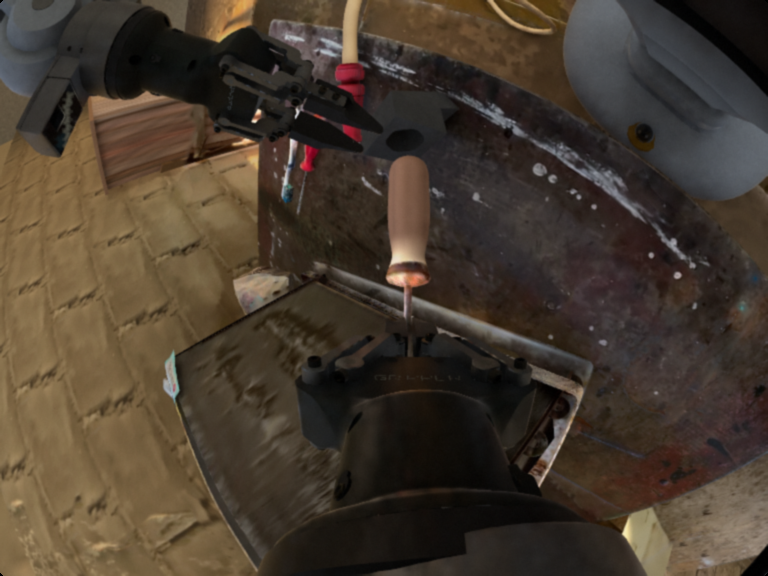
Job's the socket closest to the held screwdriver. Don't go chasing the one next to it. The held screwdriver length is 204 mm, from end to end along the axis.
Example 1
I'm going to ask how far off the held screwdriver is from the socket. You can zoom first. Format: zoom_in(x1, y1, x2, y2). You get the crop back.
zoom_in(330, 90, 560, 320)
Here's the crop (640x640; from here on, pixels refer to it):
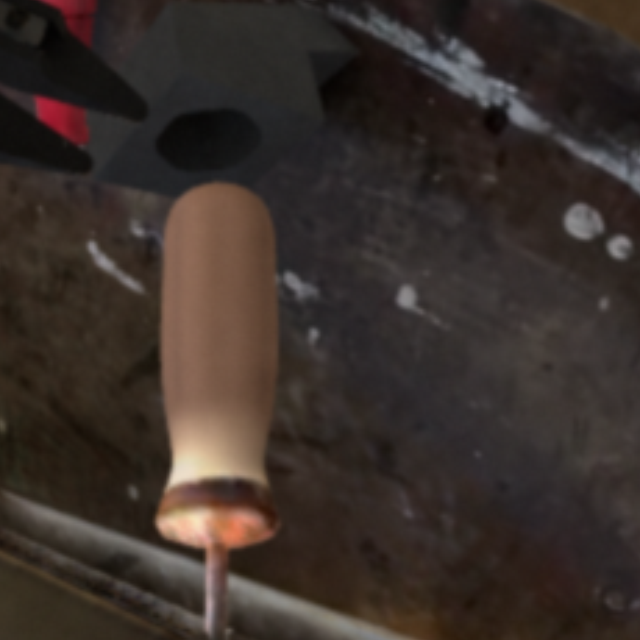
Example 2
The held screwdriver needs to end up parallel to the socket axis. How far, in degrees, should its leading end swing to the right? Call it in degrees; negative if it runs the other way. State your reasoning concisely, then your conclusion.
Leading end at [219, 200]
50 mm back along its center line: [220, 350]
If it were straight, that would be at [242, 350]
The difference has a component of 21.7 px to the left
At about 3.66 px/mm, that's 21.7 / 3.66 = 5.9 mm
Its back end leans asin(5.9 / 50) = 7° that way, so its leading end points to the right
=> -7
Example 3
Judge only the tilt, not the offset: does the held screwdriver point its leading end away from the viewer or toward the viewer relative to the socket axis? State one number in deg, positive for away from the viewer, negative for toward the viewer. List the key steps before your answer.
If it were straight, the held screwdriver would be seen about 56° from end-on
It's seen about 55° from end-on
Its back end leans 56 - 55 = 1° toward the viewer, so its leading end points away from the viewer
=> 1
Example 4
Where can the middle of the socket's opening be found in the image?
[208, 141]
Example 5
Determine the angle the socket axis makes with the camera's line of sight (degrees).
52 deg
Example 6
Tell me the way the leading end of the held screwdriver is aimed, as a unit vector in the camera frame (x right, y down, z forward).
[0.02, -0.97, 0.22]
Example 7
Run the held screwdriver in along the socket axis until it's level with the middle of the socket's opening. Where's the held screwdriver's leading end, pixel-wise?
[209, 141]
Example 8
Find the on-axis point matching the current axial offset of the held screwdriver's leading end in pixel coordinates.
[218, 199]
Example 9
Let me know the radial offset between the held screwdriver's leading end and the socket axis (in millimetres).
0.2 mm
